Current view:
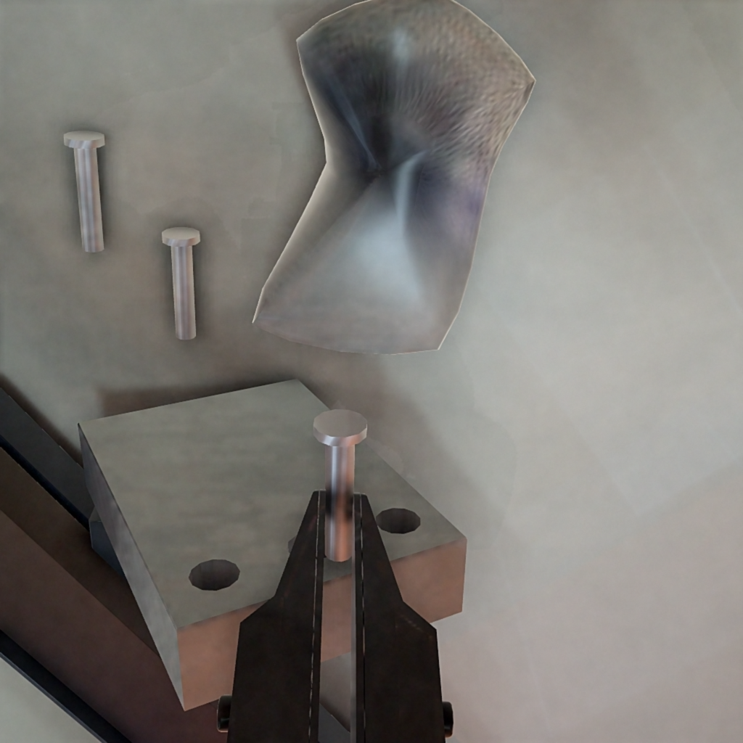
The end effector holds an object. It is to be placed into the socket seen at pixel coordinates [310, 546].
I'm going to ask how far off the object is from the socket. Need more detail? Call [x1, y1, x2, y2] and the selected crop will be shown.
[250, 400, 480, 630]
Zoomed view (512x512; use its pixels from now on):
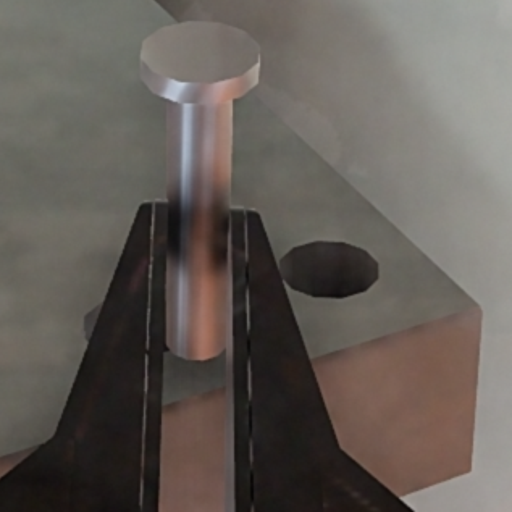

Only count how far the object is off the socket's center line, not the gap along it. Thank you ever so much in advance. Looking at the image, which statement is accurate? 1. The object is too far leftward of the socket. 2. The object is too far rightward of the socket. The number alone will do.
2

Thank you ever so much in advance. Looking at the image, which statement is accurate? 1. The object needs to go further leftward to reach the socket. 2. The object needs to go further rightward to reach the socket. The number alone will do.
1

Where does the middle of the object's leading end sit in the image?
(196, 340)

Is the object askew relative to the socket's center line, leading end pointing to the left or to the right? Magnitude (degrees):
1° left

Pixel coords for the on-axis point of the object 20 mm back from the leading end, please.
(199, 153)

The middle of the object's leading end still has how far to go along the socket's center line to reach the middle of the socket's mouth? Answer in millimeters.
2.4 mm

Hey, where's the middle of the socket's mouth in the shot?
(134, 326)

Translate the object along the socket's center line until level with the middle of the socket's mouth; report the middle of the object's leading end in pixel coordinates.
(196, 362)

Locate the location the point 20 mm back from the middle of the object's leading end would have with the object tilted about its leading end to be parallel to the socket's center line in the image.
(196, 145)

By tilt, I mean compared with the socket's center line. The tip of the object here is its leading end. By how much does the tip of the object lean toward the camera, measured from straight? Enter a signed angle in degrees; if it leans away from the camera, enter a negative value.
-4°

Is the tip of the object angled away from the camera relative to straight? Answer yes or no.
yes

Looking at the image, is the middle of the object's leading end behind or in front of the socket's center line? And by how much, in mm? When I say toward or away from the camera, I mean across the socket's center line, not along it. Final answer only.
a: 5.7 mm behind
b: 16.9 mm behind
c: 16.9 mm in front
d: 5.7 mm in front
d

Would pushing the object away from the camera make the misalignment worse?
No

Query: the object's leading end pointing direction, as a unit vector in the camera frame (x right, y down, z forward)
[-0.03, 0.88, 0.47]
